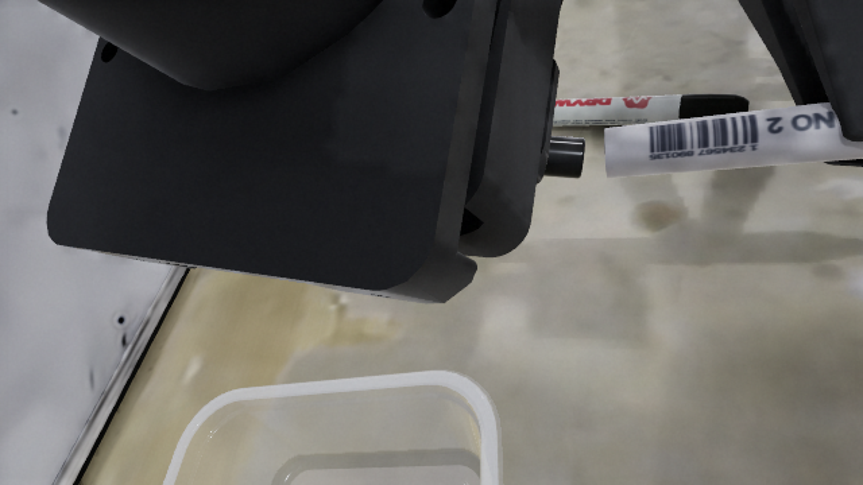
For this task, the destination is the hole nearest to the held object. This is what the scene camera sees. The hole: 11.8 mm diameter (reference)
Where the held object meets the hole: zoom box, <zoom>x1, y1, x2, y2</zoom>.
<zoom>510, 80, 650, 220</zoom>
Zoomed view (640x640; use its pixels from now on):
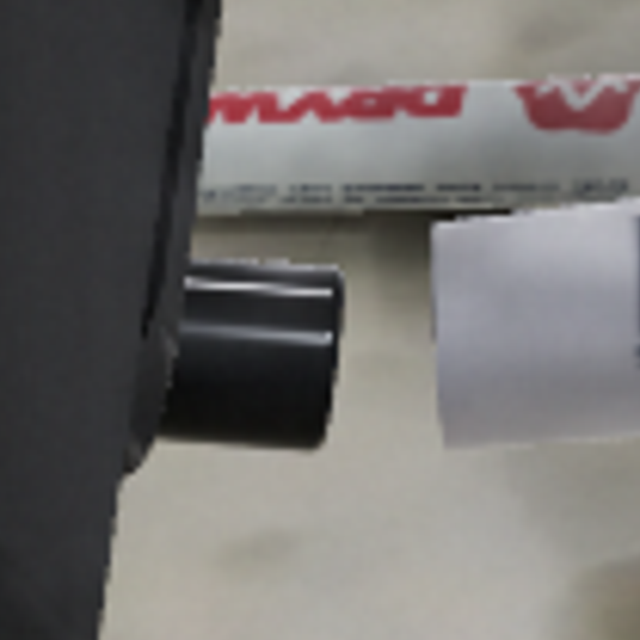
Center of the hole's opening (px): (440, 338)
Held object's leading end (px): (333, 361)
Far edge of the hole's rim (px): (445, 338)
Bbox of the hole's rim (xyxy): [433, 241, 446, 435]
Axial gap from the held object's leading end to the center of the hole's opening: 6.5 mm
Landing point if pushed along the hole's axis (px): (442, 351)
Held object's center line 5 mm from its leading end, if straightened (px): (252, 369)
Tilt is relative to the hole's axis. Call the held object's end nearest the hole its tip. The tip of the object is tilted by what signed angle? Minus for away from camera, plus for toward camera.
-9°
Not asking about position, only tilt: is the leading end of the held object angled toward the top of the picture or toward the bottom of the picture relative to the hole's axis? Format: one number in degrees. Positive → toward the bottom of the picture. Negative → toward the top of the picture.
+10
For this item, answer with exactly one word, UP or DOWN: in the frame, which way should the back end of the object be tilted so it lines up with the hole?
DOWN
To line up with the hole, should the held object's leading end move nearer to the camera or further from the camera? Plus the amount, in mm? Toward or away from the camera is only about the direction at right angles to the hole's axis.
Hard to tell from this view: somewhere between 14.0 mm nearer and 14.0 mm further. A closer look or another angle would help.
